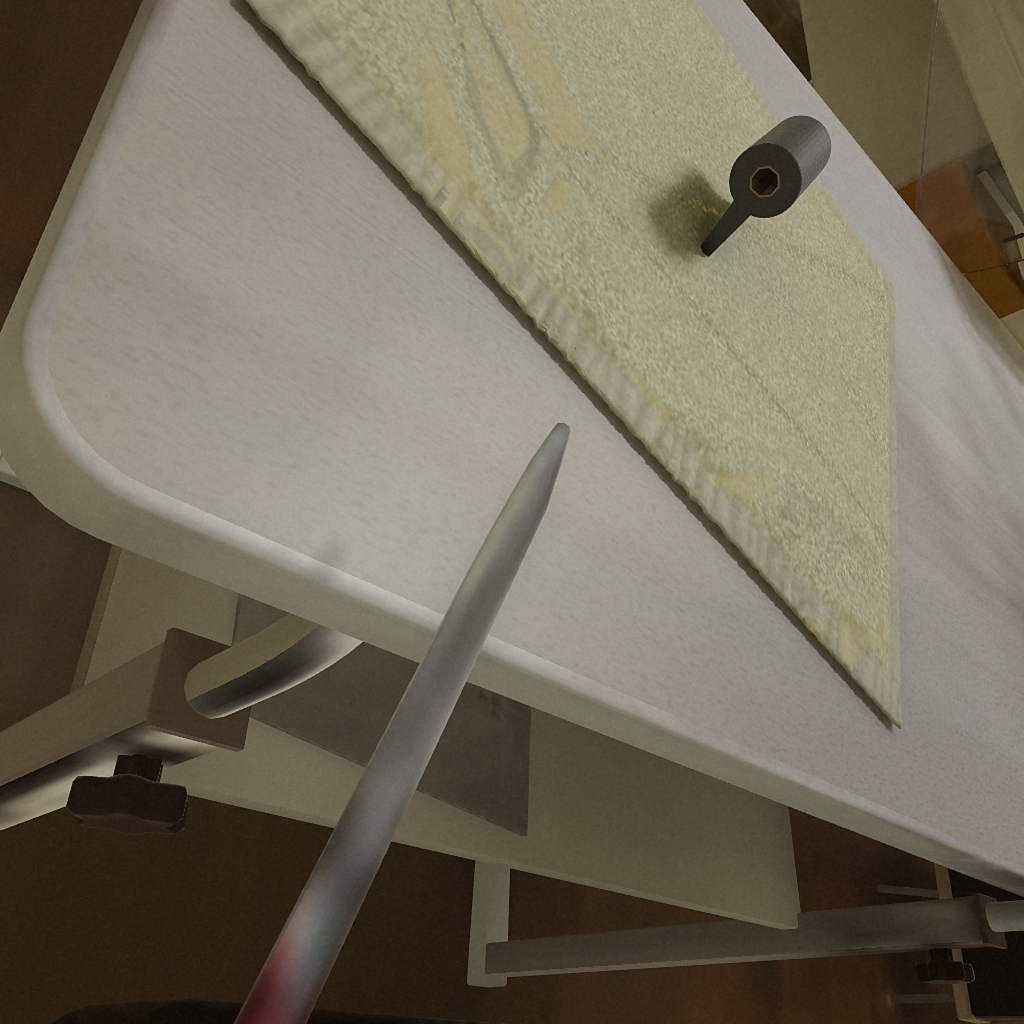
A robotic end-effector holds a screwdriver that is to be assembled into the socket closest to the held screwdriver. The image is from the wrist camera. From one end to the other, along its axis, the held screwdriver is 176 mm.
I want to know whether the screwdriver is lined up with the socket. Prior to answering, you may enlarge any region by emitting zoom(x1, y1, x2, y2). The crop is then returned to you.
zoom(440, 20, 990, 570)
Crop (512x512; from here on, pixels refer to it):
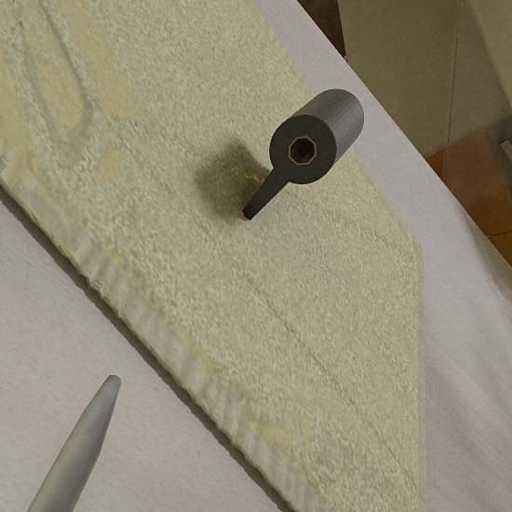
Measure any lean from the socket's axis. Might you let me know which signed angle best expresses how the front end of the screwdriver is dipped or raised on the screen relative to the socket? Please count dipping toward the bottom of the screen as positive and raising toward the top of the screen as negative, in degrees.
-12°
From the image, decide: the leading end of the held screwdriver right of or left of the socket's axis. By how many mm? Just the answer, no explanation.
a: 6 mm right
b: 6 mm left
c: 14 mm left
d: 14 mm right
a
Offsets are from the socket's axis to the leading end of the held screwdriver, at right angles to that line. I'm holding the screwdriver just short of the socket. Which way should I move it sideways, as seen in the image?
Left.
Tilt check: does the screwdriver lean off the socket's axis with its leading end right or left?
Left
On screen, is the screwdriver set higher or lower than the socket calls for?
lower
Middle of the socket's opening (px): [302, 150]
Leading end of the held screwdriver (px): [114, 379]
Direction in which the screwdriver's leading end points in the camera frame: [0.35, -0.67, 0.66]
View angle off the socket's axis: 17°
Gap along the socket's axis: 165 mm
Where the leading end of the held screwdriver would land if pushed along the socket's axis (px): [319, 161]
